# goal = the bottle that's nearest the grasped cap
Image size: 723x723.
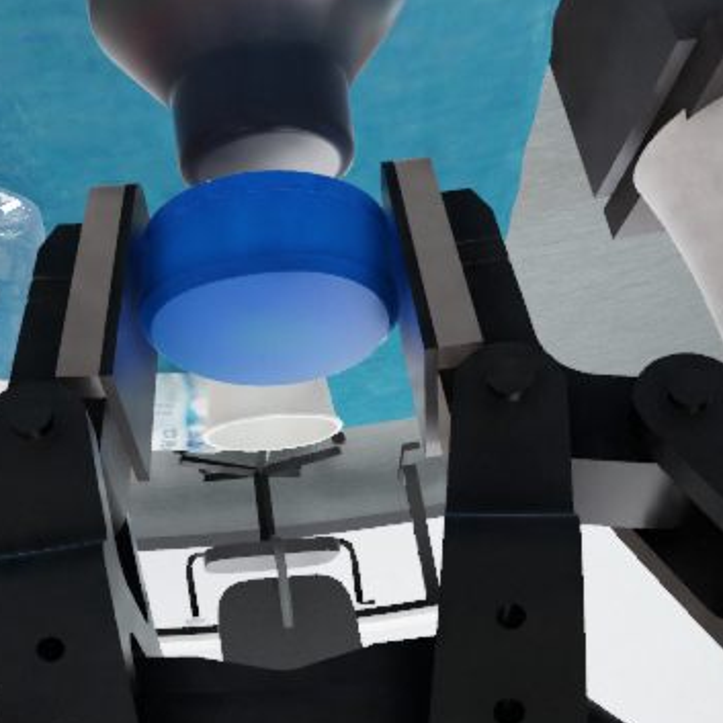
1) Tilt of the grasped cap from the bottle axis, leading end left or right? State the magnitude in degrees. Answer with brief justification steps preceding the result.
Leading end at (266, 244)
10 mm back along its center line: (271, 302)
If it were straight, that would be at (274, 309)
The difference has a component of 2.4 px left
At about 7.51 px/mm, that's 2.4 / 7.51 = 0.3 mm
Its tail end leans asin(0.3 / 10) = 2° that way, so its leading end points right
So: 2 degrees right
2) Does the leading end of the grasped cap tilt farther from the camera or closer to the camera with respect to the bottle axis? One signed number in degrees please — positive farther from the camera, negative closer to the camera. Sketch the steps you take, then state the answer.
Leading end at (266, 244)
10 mm back along its center line: (271, 302)
If it were straight, that would be at (274, 309)
The difference has a component of 5.3 px closer to the camera
At about 2.74 px/mm, that's 5.3 / 2.74 = 1.9 mm
Its tail end leans asin(1.9 / 10) = 11° that way, so its leading end points farther from the camera
So: 11
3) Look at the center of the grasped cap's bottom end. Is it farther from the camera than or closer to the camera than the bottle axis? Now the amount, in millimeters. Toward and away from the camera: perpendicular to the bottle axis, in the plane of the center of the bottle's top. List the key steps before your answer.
Leading end at (266, 244), bottle at (268, 171)
Gap along the axis ≈ 16.8 mm
Pushed straight on, it lands at (255, 144)
Its miss has a component of 28.5 px closer to the camera
Scale that way ≈ 3.31 px/mm
Offset = 28.5 / 3.31 = 8.6 mm
So: 8.6 mm closer
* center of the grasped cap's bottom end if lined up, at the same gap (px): (279, 267)
